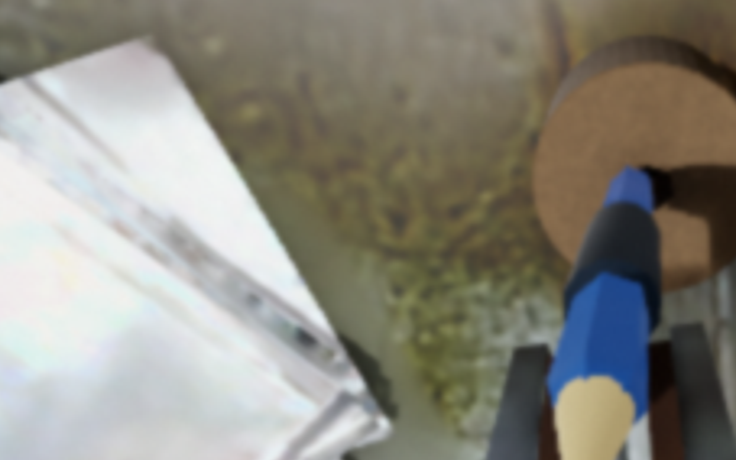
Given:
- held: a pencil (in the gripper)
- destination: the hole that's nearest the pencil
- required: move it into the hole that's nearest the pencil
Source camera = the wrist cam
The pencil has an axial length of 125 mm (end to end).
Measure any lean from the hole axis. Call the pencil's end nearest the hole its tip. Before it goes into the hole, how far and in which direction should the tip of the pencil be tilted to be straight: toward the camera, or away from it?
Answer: 8° toward the camera

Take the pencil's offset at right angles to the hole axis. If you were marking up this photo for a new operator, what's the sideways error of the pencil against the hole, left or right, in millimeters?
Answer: Left, 4 mm

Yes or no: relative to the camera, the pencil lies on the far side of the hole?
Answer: No

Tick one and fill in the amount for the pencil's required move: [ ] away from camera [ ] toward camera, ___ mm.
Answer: Away from camera, 1 mm

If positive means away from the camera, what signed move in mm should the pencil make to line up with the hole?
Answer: +1 mm
